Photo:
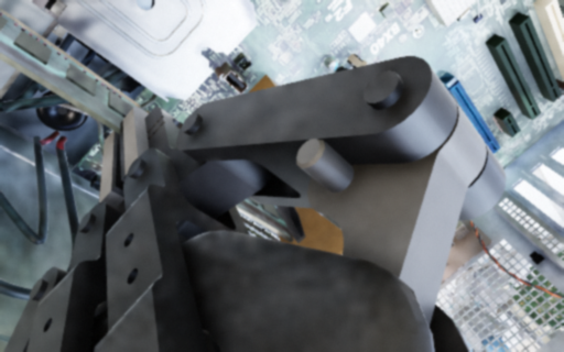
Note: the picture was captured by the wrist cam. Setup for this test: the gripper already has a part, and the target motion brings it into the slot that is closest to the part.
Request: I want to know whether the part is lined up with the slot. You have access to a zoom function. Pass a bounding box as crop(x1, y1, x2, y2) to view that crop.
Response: crop(90, 0, 410, 320)
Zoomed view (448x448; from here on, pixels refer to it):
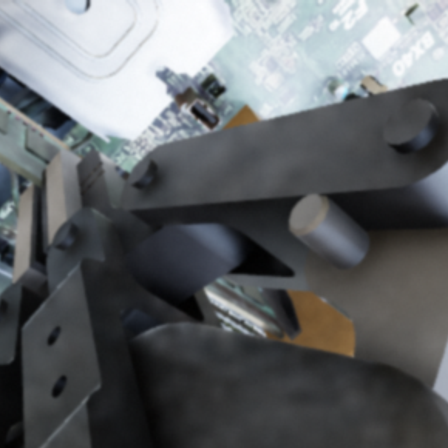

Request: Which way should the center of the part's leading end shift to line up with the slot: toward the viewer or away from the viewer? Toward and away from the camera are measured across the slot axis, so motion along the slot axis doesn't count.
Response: Away

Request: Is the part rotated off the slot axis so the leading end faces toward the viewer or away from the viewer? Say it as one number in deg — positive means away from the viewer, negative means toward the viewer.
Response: -1.8
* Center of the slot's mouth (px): (275, 296)
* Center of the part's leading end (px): (268, 305)
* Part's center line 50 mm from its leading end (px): (142, 222)
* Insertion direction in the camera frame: [0.64, 0.48, 0.60]
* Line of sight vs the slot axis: 49.9°
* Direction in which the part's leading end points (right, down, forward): [0.65, 0.49, 0.57]
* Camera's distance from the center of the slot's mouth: 19.3 cm
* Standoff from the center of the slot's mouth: 2.6 mm
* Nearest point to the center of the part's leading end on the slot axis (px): (270, 292)
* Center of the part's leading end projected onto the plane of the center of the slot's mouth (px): (273, 309)
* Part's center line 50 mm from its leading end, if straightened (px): (144, 223)
